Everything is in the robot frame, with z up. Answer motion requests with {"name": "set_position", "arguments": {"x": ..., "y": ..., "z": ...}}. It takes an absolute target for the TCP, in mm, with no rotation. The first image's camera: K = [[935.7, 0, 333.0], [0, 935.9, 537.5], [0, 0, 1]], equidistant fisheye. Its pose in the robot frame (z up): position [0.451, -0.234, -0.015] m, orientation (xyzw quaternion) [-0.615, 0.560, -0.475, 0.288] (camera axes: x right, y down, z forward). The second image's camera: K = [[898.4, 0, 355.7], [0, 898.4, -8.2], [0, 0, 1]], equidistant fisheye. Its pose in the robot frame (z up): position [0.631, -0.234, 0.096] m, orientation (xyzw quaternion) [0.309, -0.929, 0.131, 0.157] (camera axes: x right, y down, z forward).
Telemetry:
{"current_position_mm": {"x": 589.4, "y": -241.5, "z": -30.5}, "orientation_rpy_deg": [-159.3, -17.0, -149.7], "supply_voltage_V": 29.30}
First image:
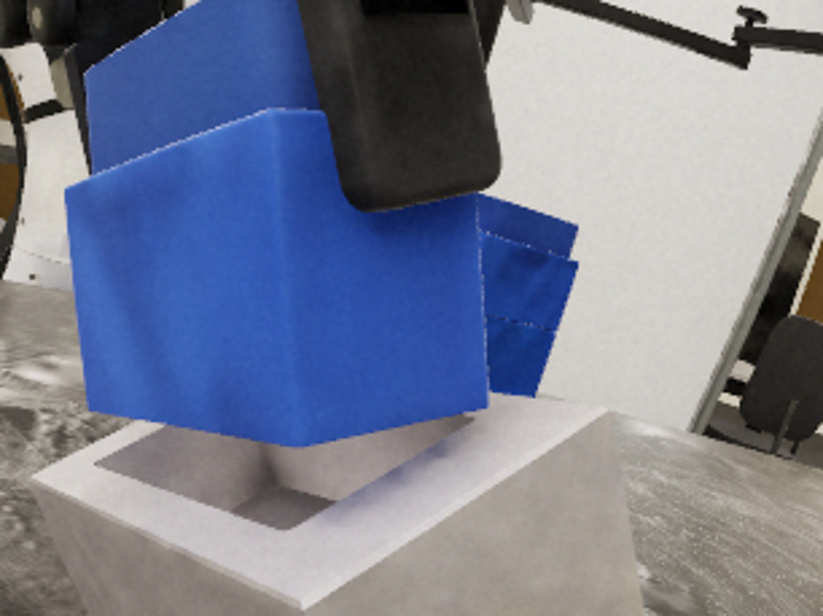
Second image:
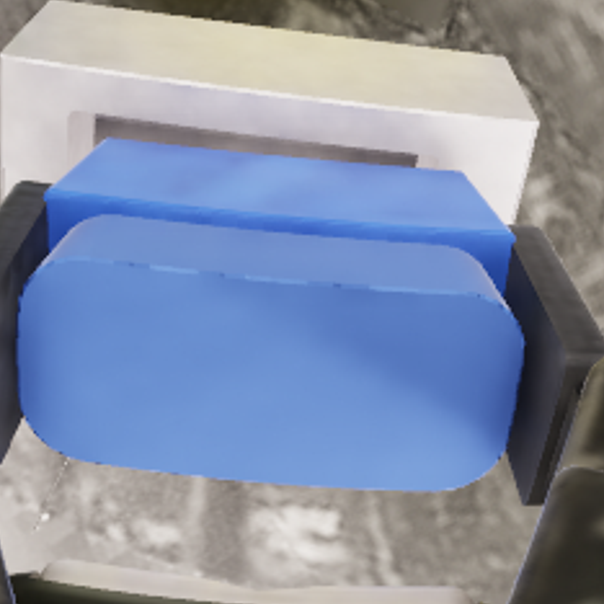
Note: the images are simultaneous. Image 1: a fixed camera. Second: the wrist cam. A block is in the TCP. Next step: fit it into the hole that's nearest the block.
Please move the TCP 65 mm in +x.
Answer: {"name": "set_position", "arguments": {"x": 654.4, "y": -241.5, "z": -30.5}}
